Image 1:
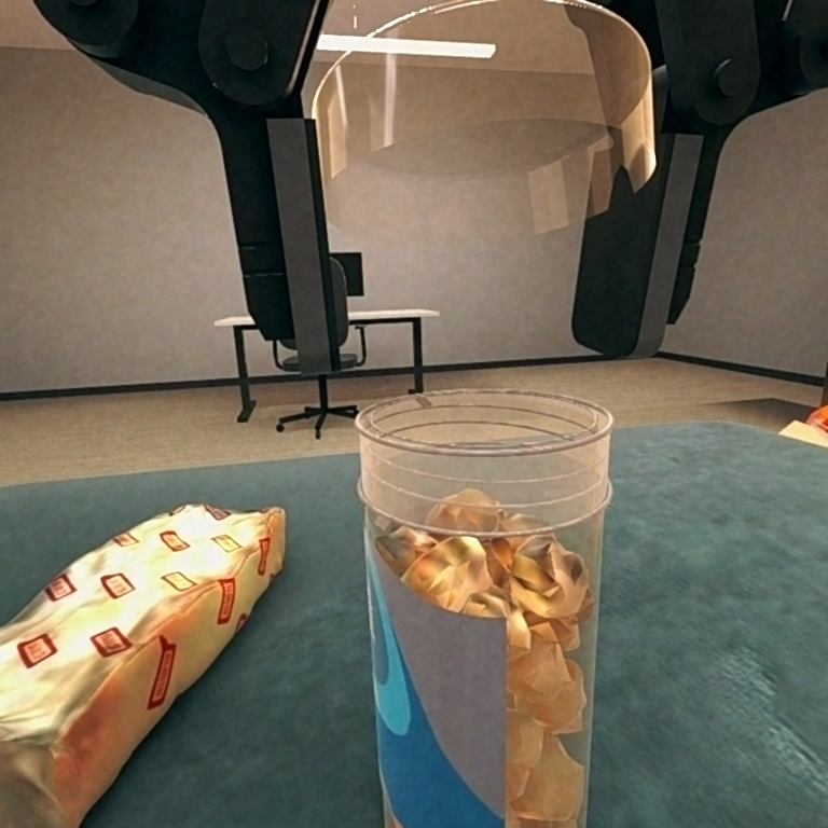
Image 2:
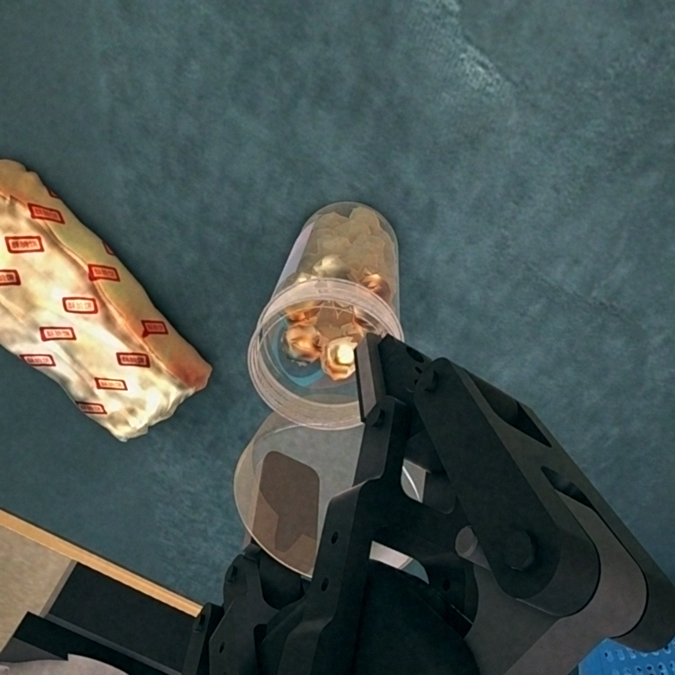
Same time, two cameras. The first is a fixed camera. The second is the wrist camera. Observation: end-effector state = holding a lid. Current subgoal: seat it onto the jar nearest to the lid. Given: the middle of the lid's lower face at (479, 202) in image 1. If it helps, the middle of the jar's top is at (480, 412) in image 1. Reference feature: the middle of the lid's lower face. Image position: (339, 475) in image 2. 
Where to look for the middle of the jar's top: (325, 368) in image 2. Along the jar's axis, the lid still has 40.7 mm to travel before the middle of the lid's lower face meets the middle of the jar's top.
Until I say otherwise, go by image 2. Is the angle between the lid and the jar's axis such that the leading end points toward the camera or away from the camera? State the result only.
away

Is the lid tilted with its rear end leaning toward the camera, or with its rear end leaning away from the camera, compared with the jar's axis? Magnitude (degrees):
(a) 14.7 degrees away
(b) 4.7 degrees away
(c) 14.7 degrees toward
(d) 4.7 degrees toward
d

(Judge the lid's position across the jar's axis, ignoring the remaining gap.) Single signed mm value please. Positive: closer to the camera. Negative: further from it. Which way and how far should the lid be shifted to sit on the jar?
9.7

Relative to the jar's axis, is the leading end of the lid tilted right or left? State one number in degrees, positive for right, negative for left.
+9.3

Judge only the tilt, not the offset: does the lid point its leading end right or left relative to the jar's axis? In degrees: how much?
right, 9.3 degrees
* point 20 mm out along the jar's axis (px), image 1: (479, 319)
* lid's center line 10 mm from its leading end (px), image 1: (476, 142)
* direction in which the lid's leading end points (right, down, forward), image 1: [0.07, 1.00, 0.06]
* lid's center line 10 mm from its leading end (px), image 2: (331, 497)
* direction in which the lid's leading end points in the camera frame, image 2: [0.23, -0.39, 0.89]
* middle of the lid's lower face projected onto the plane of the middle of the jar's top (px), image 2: (348, 395)
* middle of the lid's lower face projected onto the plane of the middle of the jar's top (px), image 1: (480, 429)

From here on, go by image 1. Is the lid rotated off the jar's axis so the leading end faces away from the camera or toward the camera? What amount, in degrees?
toward, 9.8 degrees
